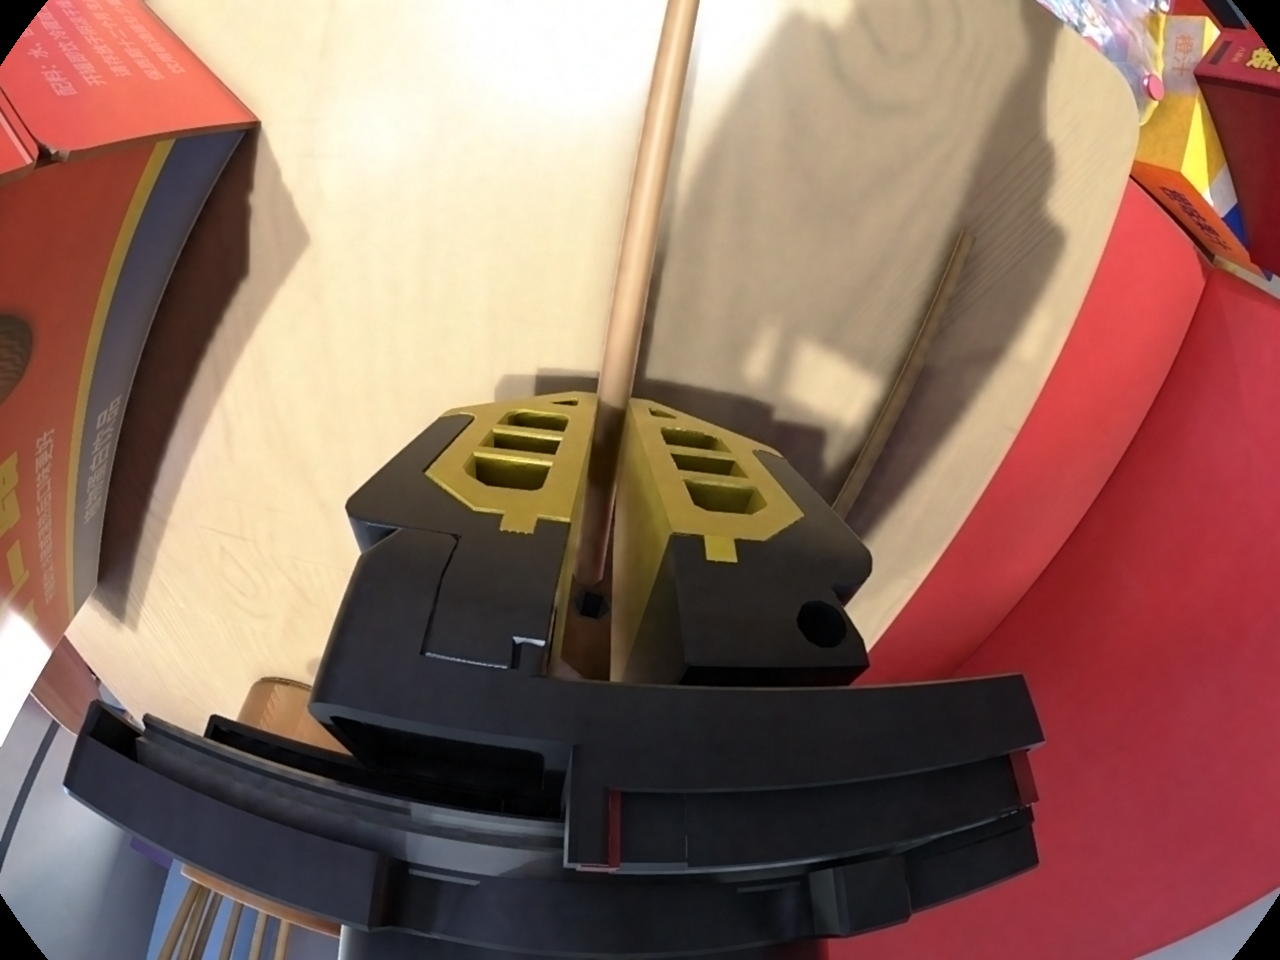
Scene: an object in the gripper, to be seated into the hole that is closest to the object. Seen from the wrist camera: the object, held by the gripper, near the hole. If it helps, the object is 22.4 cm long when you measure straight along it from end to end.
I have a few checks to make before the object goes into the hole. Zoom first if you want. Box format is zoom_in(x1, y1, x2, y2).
zoom_in(500, 500, 650, 650)
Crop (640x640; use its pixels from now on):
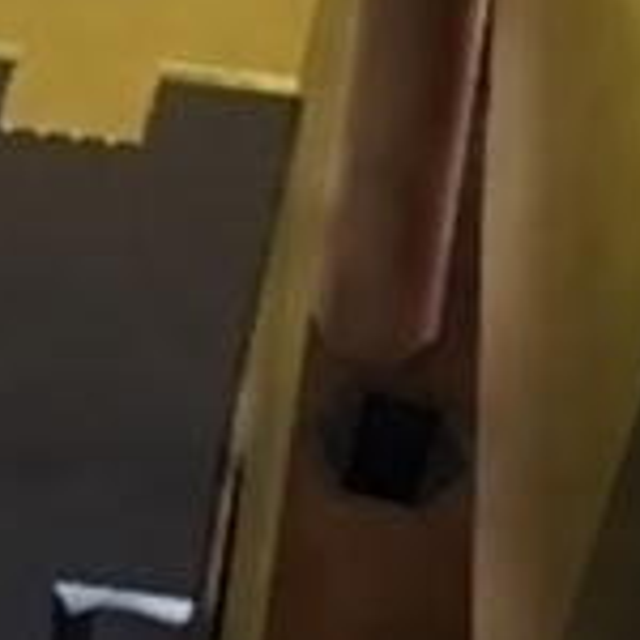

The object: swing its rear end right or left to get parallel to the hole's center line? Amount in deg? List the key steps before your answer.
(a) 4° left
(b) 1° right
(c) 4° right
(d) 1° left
Leading end at [372, 323]
10 mm back along its center line: [390, 197]
If it were straight, that would be at [400, 208]
The difference has a component of 12.3 px left
At about 17.22 px/mm, that's 12.3 / 17.22 = 0.7 mm
Its rear end leans asin(0.7 / 10) = 4° that way, so its leading end points right
Answer: c

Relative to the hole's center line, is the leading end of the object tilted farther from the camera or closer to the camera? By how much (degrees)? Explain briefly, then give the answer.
Leading end at [372, 323]
10 mm back along its center line: [390, 197]
If it were straight, that would be at [400, 208]
The difference has a component of 8.9 px farther from the camera
At about 11.8 px/mm, that's 8.9 / 11.8 = 0.8 mm
Its rear end leans asin(0.8 / 10) = 5° that way, so its leading end points closer to the camera
Answer: closer, 5°

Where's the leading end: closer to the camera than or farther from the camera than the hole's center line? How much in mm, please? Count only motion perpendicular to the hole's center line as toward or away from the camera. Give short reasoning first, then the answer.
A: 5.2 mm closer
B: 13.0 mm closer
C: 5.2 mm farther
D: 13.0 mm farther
Leading end at [372, 323], hole at [392, 449]
Gap along the axis ≈ 4.9 mm
Pushed straight in, it lands at [360, 375]
Its miss has a component of 63.1 px farther from the camera
Scale that way ≈ 12.1 px/mm
Offset = 63.1 / 12.1 = 5.2 mm
Answer: C

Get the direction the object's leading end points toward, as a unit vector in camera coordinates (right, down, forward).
[-0.16, 0.84, 0.51]
